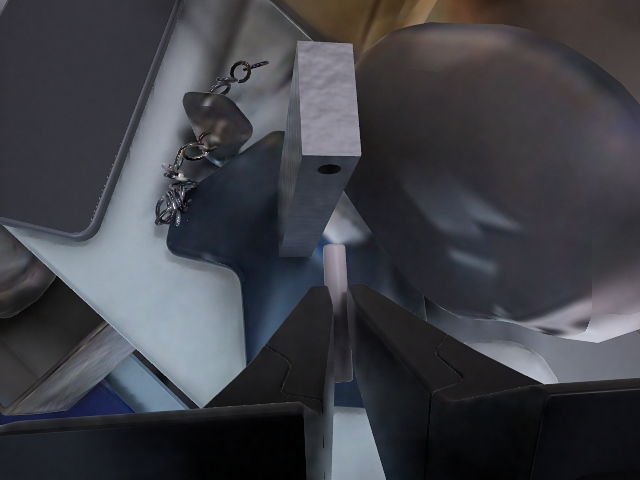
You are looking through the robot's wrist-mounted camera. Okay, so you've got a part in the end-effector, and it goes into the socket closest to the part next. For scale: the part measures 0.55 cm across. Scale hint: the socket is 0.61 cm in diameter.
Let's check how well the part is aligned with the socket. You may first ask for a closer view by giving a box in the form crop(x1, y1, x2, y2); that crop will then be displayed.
crop(190, 70, 500, 380)
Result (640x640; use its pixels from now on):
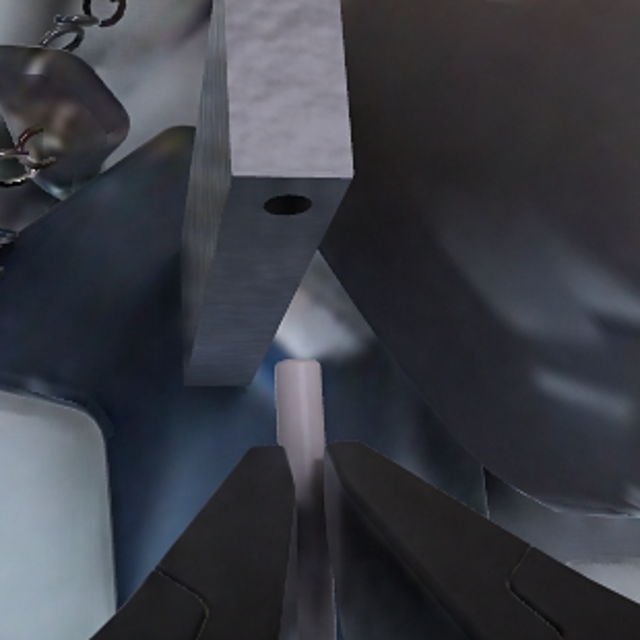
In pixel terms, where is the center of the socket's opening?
(287, 205)
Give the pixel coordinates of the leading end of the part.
(297, 362)
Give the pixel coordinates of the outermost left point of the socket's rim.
(262, 206)
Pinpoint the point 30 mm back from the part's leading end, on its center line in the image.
(311, 617)
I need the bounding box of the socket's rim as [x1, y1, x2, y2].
[262, 194, 312, 215]
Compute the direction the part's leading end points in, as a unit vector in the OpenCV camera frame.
[-0.05, -0.98, 0.20]
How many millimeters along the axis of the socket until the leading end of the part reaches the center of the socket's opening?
19.9 mm
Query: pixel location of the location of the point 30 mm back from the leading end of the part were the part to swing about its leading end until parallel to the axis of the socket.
(312, 618)
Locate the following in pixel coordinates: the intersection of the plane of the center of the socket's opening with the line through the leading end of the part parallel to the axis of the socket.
(288, 210)
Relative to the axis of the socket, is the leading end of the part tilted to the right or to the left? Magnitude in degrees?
0°
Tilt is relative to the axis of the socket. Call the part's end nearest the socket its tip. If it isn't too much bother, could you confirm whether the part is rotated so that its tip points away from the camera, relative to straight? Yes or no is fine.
No
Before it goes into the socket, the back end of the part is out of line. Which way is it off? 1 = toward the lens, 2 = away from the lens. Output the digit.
2
